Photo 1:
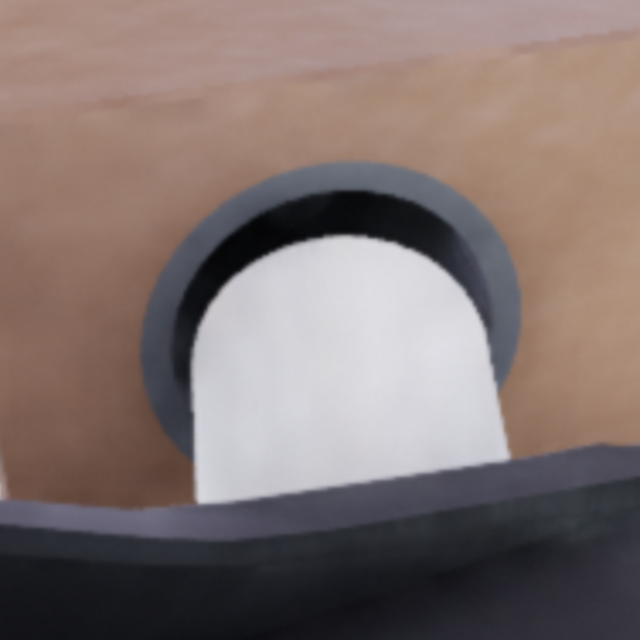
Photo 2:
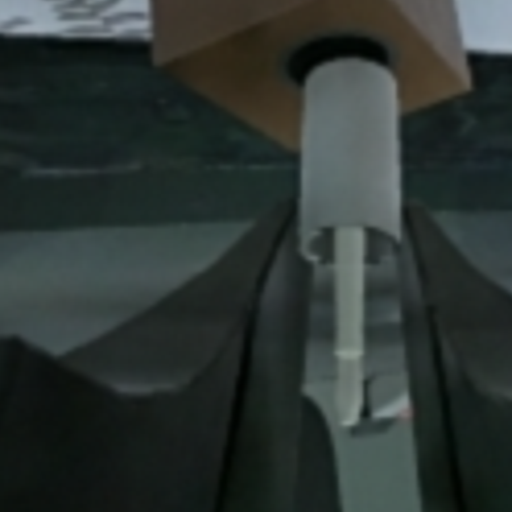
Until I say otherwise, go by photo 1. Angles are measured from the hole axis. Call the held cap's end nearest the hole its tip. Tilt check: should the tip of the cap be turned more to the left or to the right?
left
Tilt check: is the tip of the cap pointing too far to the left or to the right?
right
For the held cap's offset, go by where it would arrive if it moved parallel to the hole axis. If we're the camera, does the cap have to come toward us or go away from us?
away from us
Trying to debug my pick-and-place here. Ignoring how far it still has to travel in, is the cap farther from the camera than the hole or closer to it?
Closer
